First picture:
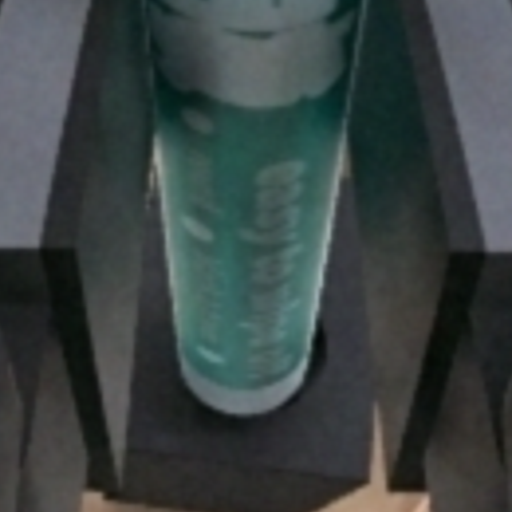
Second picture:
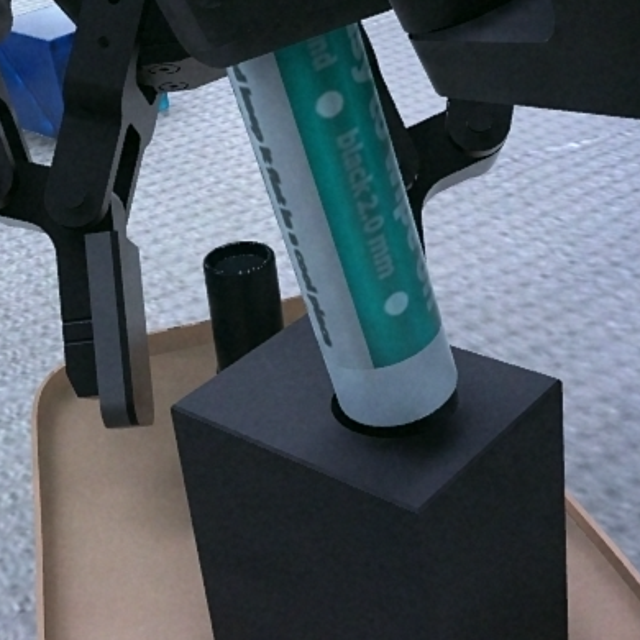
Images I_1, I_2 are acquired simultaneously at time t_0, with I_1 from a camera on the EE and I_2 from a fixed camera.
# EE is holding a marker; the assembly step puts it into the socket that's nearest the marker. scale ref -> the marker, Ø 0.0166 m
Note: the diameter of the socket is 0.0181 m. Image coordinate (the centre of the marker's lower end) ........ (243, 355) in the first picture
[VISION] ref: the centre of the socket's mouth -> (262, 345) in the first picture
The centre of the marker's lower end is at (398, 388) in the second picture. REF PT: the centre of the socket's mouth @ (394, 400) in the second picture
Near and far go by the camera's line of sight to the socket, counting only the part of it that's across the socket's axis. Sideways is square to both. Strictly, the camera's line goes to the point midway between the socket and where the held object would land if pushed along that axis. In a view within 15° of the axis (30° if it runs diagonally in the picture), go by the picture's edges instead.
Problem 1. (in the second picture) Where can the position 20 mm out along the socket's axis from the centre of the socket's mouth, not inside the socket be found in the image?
(382, 277)
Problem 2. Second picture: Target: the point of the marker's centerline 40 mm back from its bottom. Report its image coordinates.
(318, 134)
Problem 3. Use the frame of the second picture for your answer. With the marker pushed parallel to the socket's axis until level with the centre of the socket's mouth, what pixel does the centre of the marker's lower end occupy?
(400, 417)
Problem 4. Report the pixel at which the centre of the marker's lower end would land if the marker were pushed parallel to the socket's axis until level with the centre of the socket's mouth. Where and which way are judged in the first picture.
(238, 365)
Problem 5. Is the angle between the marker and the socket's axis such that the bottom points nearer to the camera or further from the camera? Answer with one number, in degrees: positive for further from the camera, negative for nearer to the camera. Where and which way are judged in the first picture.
-1
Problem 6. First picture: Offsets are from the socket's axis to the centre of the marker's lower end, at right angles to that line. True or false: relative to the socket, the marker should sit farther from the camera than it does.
True
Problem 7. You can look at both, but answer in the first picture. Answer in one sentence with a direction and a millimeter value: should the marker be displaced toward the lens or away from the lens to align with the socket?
It should be displaced 4.3 mm away from the lens.
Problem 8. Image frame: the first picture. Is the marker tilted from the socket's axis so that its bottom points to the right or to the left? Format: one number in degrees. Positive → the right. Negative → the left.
+10
